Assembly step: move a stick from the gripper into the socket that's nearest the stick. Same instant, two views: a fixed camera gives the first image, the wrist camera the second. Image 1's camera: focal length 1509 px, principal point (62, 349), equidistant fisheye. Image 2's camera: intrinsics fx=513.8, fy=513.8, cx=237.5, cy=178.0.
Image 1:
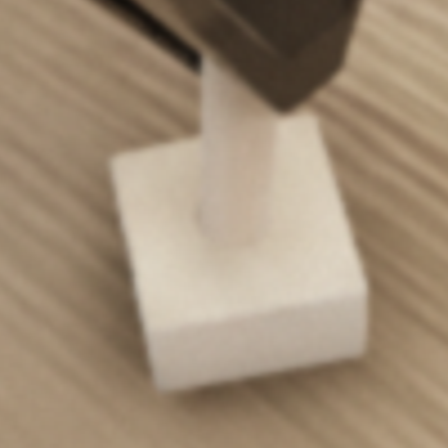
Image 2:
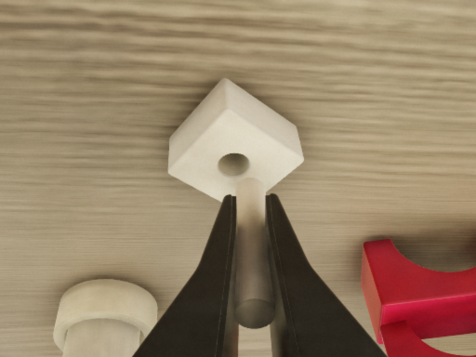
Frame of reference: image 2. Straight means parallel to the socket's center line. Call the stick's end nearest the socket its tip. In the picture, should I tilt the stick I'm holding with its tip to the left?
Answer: Yes
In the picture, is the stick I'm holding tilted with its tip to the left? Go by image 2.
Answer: No
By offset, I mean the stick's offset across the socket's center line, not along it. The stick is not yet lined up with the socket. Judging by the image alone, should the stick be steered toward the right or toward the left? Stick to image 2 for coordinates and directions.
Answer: Toward the left
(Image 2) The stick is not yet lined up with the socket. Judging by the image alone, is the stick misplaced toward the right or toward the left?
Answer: Toward the right
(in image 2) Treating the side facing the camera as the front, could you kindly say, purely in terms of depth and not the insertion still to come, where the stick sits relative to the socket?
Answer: Behind it
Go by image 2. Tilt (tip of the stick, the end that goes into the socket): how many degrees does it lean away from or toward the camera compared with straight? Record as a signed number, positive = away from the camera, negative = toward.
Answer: 12°
